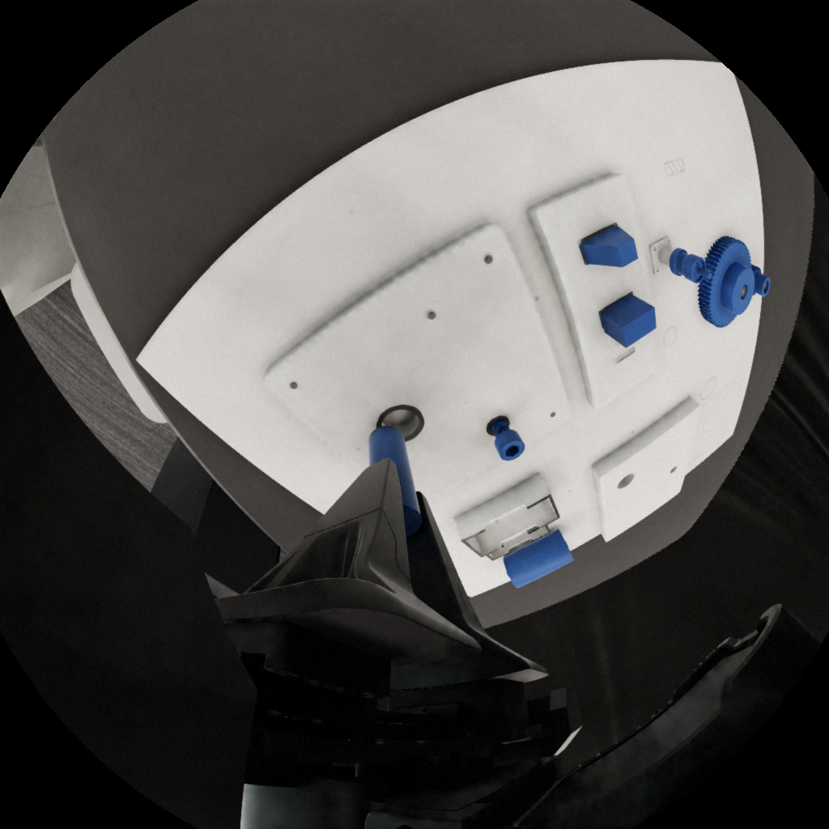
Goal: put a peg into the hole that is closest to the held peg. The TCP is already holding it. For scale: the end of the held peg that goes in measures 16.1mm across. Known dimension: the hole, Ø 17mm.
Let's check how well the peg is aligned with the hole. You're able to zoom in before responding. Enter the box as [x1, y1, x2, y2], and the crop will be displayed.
[310, 390, 440, 520]
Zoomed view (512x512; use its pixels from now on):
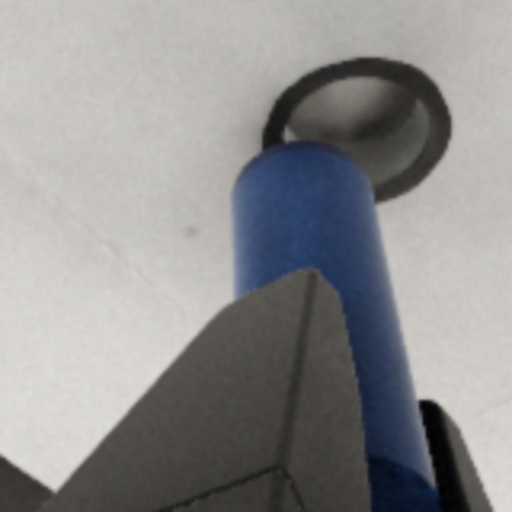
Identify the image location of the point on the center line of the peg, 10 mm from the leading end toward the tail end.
[308, 250]
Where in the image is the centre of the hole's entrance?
[357, 137]
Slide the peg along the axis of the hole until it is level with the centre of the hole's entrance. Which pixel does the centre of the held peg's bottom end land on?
[296, 165]
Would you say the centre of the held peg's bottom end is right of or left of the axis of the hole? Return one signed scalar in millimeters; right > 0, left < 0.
-7
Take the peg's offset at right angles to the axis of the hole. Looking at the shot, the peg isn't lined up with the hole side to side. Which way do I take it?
Right
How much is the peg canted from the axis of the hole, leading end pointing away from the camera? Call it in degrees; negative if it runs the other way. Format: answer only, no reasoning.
9.5
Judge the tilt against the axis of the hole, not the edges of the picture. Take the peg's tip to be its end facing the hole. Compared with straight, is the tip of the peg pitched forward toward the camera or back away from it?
The tip is pitched back away from the camera.
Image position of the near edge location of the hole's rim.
[348, 78]
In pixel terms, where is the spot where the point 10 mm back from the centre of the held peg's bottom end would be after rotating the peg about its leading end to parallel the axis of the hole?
[311, 261]
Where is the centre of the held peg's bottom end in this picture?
[301, 199]
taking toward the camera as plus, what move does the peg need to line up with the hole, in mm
+2 mm
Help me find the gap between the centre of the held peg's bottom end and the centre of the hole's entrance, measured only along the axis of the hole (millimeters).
6 mm
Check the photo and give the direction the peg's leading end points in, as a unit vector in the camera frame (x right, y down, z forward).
[-0.14, -0.46, 0.87]
